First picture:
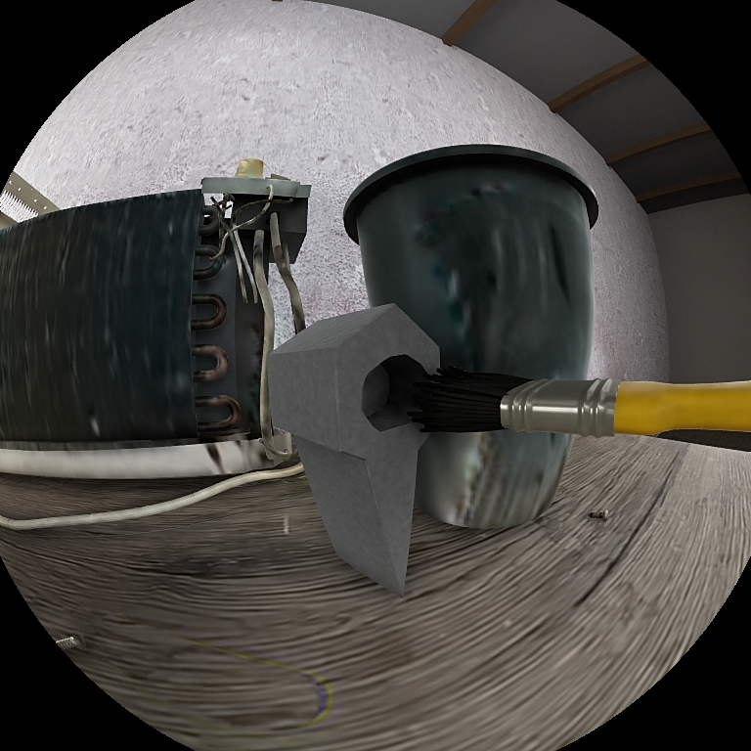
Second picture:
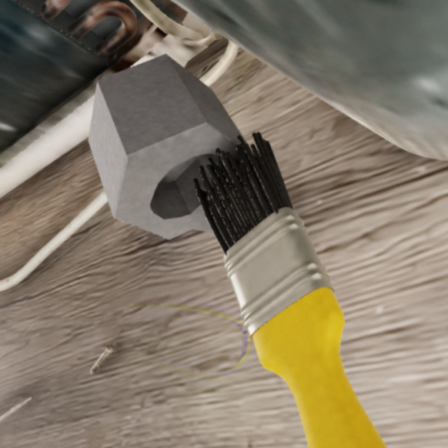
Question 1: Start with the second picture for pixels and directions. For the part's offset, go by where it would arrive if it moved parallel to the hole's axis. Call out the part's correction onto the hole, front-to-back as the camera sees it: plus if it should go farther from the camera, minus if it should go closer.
+2.3 mm
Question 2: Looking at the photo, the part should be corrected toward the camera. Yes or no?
No
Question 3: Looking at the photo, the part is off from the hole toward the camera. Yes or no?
Yes
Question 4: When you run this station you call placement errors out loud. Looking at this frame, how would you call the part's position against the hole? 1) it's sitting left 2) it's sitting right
2
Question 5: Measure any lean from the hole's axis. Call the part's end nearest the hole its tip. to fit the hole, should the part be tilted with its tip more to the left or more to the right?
left
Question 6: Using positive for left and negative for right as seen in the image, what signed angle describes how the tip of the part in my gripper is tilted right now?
-6.4°
